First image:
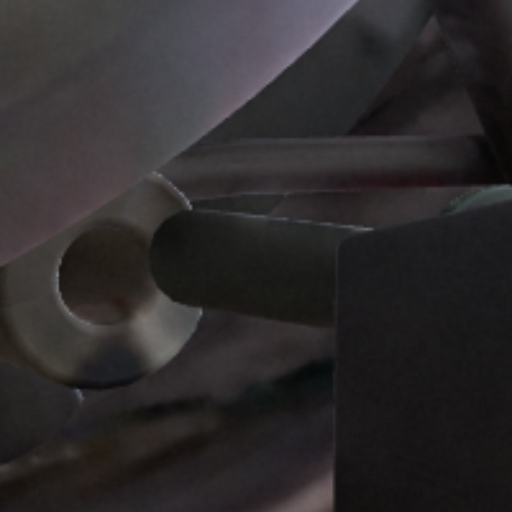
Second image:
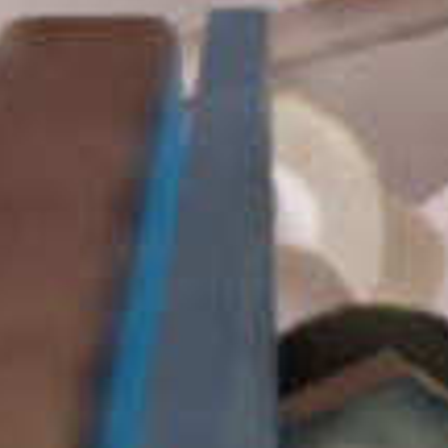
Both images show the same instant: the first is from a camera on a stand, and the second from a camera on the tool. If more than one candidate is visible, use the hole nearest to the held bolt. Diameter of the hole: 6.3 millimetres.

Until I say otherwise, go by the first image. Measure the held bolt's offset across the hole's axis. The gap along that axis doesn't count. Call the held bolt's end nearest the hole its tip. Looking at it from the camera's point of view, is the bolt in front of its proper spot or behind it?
front
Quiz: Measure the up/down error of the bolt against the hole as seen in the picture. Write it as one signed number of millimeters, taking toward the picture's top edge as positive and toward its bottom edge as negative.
+3 mm
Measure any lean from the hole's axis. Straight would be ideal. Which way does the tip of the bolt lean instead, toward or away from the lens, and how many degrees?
Away from the lens, 2°
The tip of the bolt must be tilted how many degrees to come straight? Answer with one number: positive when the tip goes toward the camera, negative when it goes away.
+2°
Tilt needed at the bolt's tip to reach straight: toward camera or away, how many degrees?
Toward, 2°
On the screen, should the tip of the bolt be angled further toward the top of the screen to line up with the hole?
Yes
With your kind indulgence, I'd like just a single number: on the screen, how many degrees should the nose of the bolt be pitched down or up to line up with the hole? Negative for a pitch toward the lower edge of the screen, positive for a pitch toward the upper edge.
+4°
